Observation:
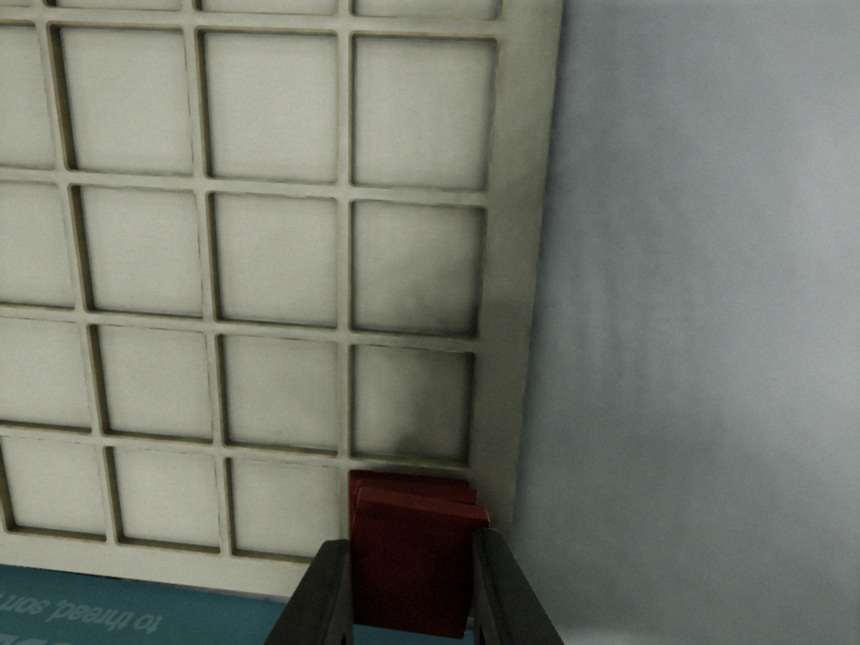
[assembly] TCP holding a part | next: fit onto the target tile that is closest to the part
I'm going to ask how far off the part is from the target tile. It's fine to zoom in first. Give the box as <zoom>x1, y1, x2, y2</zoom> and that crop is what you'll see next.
<zoom>300, 380, 540, 620</zoom>
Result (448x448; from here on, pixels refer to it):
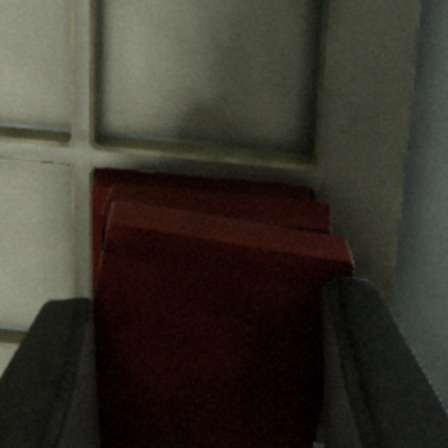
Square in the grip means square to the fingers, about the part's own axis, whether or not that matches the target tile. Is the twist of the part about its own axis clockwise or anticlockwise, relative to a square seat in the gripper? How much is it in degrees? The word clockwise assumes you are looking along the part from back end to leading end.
12° clockwise
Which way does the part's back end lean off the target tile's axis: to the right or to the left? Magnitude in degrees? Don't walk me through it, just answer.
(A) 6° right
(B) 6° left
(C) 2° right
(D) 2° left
A
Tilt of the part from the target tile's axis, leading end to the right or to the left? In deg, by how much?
6° left
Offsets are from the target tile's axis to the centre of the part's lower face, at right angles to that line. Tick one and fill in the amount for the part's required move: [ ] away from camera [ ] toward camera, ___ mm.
Away from camera, 2 mm
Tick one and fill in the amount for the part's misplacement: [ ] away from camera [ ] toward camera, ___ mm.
Toward camera, 2 mm
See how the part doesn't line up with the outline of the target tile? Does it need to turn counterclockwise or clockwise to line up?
counterclockwise
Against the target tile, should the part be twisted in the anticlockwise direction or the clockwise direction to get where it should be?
anticlockwise
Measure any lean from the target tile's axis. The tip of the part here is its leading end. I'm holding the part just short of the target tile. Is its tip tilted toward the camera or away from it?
Away from the camera.
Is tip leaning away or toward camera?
away
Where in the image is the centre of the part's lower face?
[208, 326]
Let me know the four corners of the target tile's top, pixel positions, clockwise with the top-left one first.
[100, 207], [333, 229], [316, 425], [97, 401]
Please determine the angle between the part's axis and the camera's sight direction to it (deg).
33
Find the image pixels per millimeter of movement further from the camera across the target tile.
7.6
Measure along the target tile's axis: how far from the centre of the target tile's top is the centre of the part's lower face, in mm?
4 mm
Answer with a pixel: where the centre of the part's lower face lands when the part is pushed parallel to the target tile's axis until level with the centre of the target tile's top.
[213, 301]
